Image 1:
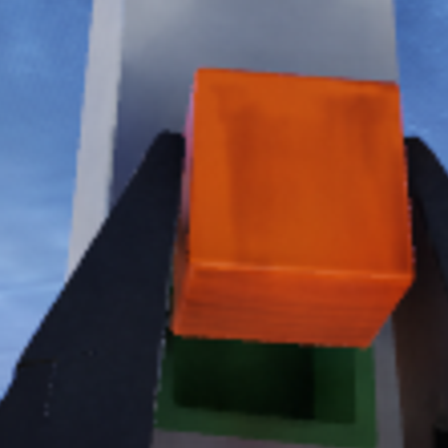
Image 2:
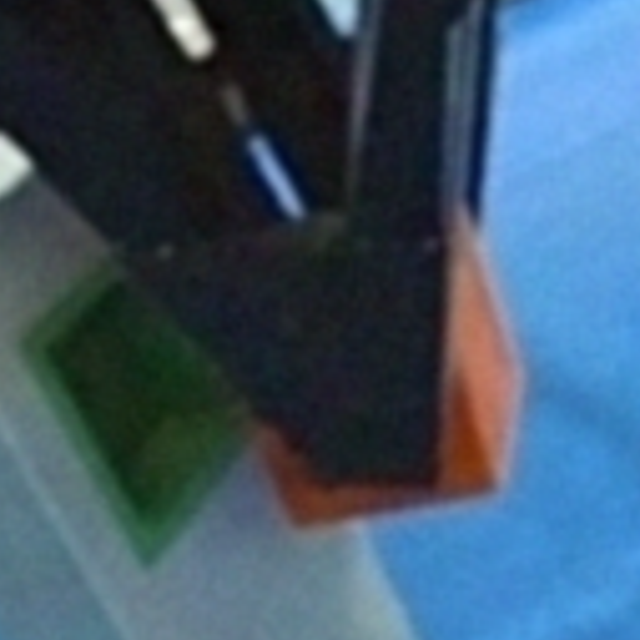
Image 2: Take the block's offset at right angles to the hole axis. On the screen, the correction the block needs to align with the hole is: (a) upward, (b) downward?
(a) upward
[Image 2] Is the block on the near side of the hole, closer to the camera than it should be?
No
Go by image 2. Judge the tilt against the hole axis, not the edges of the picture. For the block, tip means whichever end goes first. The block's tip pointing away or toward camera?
toward
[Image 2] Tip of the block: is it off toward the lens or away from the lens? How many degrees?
Toward the lens, 13°
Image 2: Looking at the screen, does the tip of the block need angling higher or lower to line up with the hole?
Higher
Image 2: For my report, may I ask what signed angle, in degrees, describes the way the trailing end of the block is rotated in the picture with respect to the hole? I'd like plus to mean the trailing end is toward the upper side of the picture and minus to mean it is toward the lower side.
+3°
